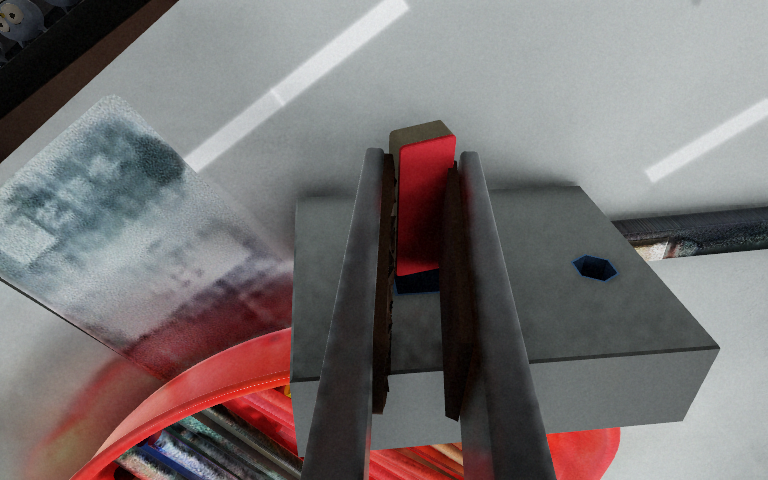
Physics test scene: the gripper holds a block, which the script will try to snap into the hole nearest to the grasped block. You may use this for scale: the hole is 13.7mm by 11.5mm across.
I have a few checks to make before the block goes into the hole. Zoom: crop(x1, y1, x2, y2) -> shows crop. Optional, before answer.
crop(280, 60, 580, 360)
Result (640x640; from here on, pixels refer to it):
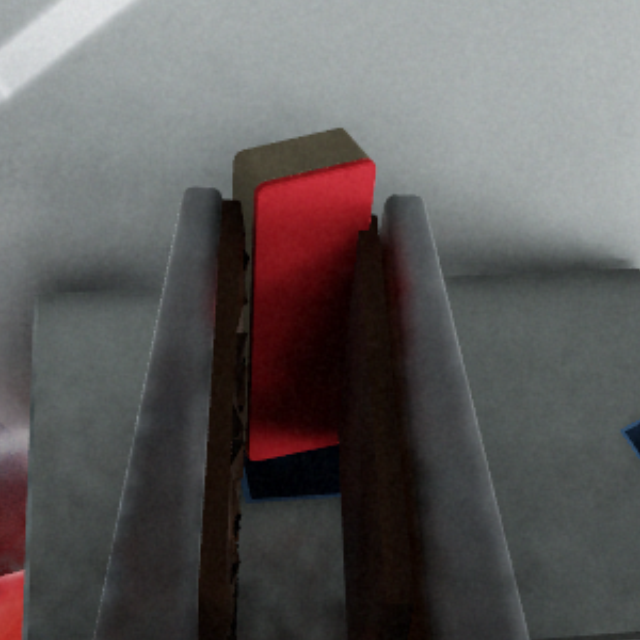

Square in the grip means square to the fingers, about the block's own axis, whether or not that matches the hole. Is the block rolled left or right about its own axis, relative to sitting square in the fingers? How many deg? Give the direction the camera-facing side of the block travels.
right, 16 degrees

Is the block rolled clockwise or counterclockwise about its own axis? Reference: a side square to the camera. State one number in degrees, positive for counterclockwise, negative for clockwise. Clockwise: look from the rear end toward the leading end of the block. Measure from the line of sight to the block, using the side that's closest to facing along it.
18

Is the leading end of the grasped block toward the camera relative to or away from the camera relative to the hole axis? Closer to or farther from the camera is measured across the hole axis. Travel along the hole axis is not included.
toward

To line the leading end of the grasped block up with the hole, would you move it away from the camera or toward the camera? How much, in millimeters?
away, 5.2 mm

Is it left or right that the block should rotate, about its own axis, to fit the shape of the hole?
left

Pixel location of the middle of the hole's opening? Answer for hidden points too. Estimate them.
(300, 465)

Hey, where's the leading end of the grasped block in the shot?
(284, 432)

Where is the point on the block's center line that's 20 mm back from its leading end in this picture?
(292, 277)

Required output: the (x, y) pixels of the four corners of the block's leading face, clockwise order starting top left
(227, 415), (318, 403), (343, 450), (247, 463)

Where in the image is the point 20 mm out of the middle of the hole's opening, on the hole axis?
(310, 324)

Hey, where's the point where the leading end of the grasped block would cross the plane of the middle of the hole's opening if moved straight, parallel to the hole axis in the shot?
(280, 491)
